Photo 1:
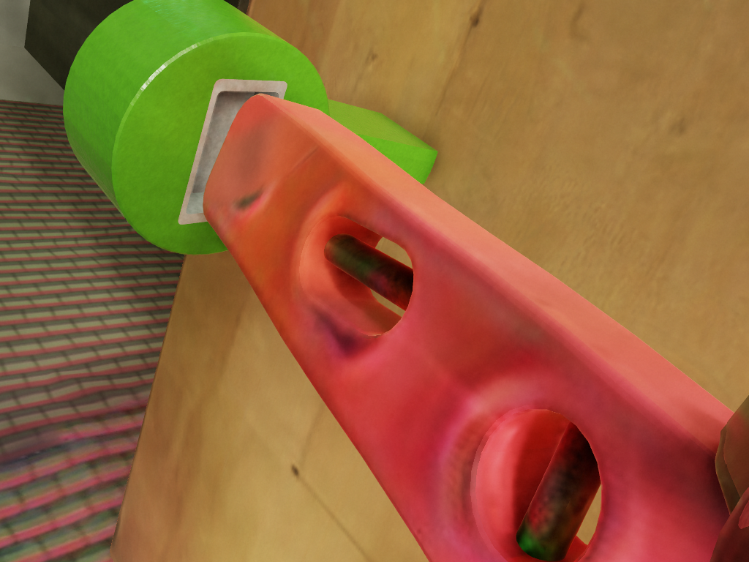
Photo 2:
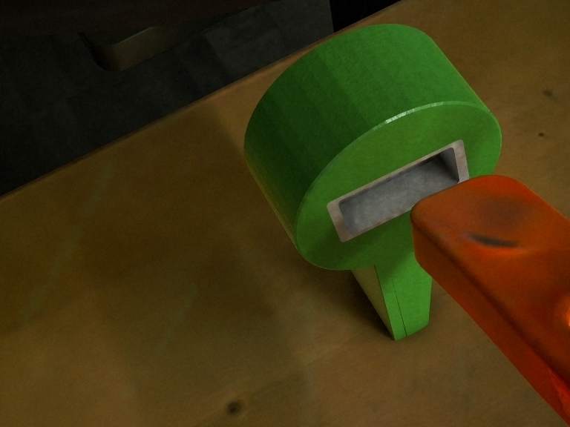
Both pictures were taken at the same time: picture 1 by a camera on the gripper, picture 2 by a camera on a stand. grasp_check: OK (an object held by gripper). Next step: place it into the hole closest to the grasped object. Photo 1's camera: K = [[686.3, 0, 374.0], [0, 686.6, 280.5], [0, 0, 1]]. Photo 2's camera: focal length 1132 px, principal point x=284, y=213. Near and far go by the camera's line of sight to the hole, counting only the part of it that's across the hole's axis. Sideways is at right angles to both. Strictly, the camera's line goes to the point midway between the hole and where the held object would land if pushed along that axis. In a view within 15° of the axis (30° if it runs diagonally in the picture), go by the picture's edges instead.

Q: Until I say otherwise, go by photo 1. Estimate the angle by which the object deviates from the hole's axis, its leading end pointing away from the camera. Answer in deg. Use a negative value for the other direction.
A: +13
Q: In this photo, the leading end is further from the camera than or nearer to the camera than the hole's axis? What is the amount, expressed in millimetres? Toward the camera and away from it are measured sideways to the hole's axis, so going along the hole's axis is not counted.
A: 9.6 mm nearer
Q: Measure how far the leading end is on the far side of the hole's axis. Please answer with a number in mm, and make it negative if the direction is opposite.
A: -9.6
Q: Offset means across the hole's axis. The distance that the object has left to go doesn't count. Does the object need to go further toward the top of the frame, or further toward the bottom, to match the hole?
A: Further toward the bottom
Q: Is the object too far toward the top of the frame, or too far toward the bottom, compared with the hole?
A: Too far toward the top
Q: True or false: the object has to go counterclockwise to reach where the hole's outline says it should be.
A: True.
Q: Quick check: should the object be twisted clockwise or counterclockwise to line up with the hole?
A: counterclockwise
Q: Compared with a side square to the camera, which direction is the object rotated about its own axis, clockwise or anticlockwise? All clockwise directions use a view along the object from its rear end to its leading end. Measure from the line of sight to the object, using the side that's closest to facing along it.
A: anticlockwise
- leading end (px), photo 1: x=250, y=152
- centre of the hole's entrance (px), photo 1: x=232, y=154
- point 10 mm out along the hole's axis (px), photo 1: x=249, y=169
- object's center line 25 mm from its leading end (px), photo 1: x=284, y=187
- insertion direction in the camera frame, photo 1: [-0.62, -0.56, 0.56]
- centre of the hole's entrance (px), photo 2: x=400, y=191
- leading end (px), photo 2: x=451, y=206
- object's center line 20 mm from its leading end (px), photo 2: x=491, y=244
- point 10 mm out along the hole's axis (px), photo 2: x=416, y=215
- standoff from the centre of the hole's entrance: 16.3 mm
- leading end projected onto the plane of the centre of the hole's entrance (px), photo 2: x=423, y=168
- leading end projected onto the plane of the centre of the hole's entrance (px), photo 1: x=221, y=126
